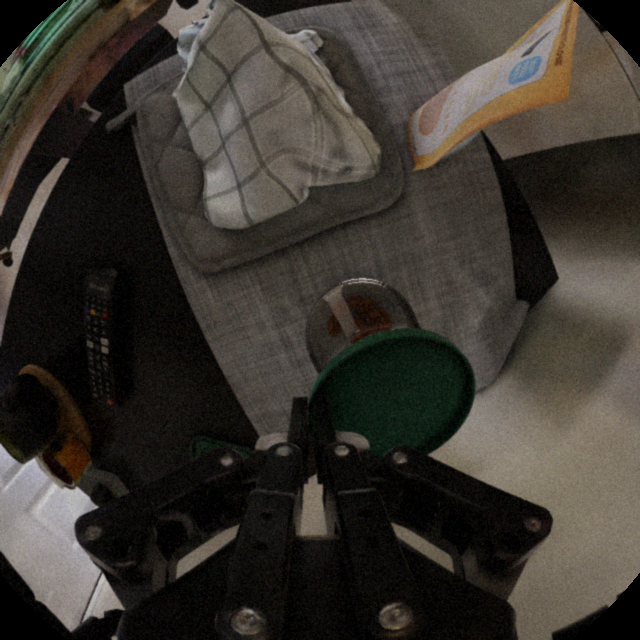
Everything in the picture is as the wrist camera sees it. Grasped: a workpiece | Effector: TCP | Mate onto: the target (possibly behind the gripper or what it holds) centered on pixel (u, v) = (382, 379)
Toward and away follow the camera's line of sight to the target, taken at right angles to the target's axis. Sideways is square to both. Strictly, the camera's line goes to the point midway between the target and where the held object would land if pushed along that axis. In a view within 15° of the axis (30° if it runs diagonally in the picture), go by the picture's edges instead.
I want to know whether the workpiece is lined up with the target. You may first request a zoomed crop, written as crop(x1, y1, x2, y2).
crop(300, 270, 520, 490)
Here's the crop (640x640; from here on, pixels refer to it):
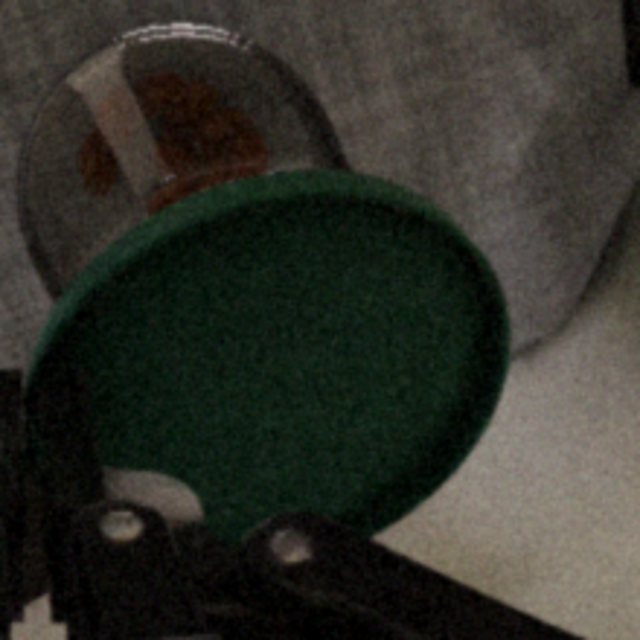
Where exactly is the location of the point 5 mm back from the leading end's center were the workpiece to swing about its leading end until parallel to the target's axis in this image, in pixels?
(280, 407)
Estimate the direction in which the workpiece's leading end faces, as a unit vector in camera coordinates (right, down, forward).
[-0.03, -0.39, 0.92]
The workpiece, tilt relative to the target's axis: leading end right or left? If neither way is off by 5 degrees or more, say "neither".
neither
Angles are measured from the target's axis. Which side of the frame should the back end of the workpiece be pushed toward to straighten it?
Right
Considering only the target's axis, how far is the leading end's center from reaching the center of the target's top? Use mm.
26.1 mm
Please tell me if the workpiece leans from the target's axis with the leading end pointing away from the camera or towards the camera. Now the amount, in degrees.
4 degrees towards
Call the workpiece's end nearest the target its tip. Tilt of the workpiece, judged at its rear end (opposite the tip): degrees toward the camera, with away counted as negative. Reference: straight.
-4°
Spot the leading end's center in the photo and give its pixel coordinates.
(273, 391)
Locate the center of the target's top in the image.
(240, 318)
